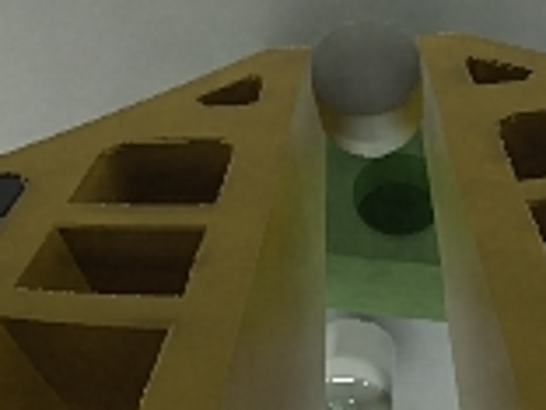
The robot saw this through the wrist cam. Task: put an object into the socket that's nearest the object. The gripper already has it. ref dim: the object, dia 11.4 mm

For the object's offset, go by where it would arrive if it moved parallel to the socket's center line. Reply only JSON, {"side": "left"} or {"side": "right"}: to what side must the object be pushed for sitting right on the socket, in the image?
{"side": "right"}
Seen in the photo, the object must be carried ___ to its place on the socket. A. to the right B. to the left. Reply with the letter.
A
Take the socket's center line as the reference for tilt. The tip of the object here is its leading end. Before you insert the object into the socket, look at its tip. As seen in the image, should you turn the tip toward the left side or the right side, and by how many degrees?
The left side, 3 degrees
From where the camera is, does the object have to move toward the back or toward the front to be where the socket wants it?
back
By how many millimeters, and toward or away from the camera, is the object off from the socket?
4.0 mm toward the camera.
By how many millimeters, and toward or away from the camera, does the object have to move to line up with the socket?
4.0 mm away from the camera.
